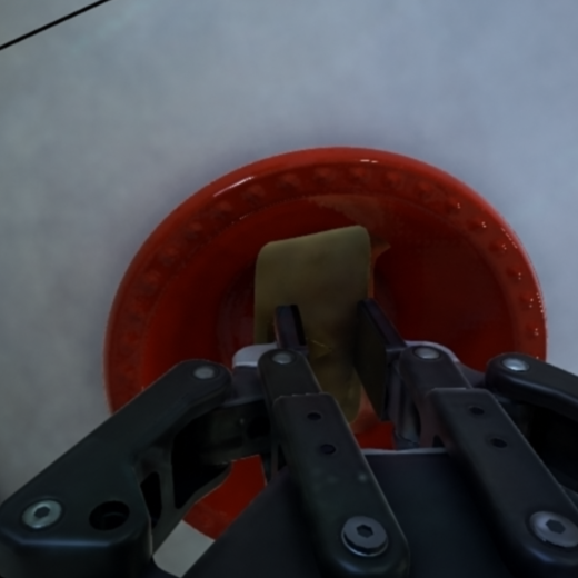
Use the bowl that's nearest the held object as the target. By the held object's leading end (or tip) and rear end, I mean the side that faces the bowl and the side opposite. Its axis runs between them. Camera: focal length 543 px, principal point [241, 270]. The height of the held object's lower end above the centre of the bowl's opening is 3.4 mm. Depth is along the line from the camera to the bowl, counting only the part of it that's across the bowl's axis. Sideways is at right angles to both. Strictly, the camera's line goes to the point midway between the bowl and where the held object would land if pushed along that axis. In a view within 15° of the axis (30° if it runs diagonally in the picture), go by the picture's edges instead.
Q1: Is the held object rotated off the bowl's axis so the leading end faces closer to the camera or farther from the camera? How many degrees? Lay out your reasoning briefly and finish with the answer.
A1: If it were straight, the held object would be seen about 24° from end-on
It's seen about 27° from end-on
Its rear end leans 27 - 24 = 3° farther from the camera, so its leading end points closer to the camera
Answer: 3° closer
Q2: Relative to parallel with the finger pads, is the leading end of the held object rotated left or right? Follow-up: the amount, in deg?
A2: 3° left
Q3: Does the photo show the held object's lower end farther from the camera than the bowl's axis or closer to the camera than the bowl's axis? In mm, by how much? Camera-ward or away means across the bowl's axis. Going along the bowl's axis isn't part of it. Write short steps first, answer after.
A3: Leading end at [309, 330], bowl at [332, 379]
Gap along the axis ≈ 3.4 mm
Pushed straight in, it lands at [307, 326]
Its miss has a component of 58.1 px closer to the camera
Scale that way ≈ 2.82 px/mm
Offset = 58.1 / 2.82 = 20.6 mm
Answer: 20.6 mm closer
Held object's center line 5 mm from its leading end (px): [312, 337]
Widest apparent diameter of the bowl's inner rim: 377 px
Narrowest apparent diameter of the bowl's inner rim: 336 px
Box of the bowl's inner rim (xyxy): [144, 195, 513, 535]
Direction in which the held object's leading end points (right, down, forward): [-0.07, -0.31, 0.95]
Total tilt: 4°
